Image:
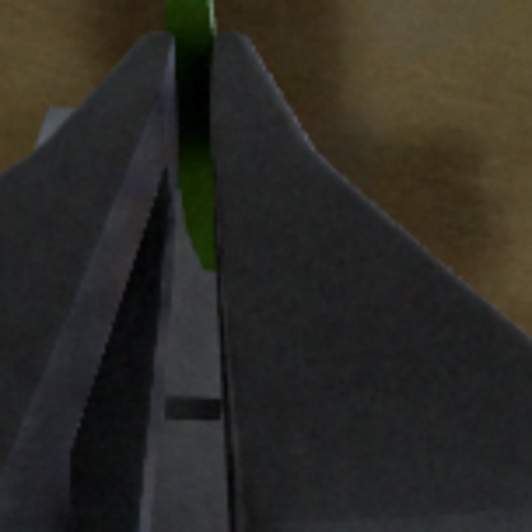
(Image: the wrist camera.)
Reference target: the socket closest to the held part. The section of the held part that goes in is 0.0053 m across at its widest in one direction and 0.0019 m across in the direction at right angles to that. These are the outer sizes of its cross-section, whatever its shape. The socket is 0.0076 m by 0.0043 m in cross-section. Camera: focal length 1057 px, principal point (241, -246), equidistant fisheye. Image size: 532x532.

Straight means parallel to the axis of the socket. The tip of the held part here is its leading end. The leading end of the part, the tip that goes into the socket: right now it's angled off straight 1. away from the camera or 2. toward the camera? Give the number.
1

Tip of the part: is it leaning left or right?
Right.

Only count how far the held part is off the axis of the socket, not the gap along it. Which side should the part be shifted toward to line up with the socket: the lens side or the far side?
the lens side

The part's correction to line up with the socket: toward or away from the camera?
Toward

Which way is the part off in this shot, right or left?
It's off to the right.

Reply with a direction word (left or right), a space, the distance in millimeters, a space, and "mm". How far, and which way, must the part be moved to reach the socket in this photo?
left 2 mm
